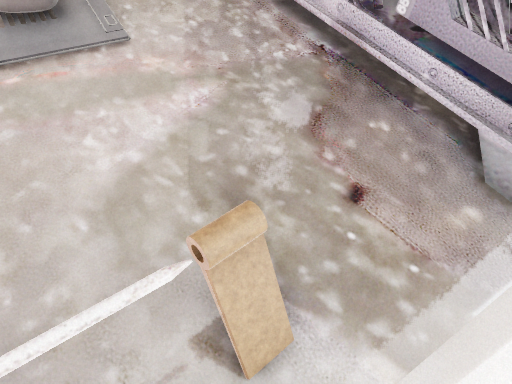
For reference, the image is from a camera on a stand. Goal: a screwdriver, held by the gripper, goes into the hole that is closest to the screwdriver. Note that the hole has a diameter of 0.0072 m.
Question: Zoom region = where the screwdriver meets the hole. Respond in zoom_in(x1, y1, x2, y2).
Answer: zoom_in(100, 200, 240, 340)
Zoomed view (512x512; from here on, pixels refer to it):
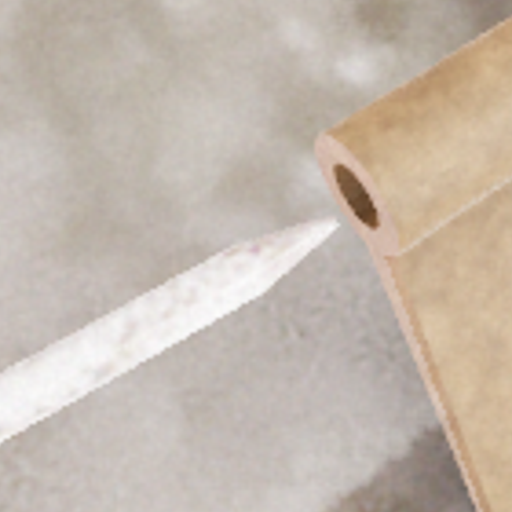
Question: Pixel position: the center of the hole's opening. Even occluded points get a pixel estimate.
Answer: [356, 196]
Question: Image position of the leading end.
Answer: [334, 221]
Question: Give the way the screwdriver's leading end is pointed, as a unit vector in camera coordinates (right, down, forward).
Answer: [0.79, -0.39, 0.48]
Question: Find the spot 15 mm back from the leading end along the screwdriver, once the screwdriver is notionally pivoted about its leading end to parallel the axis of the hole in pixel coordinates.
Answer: [189, 315]
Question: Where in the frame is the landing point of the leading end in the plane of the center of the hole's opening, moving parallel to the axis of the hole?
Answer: [375, 194]
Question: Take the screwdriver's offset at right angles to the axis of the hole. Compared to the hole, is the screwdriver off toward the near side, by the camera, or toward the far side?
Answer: Toward the near side, 5.2 mm.
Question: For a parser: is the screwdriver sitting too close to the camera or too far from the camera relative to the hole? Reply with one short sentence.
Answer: It is too close to the camera.
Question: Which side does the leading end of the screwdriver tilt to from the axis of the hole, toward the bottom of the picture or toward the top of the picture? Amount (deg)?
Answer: Down, 4°
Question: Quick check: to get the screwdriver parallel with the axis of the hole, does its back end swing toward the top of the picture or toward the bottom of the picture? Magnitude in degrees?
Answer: Down, 4°
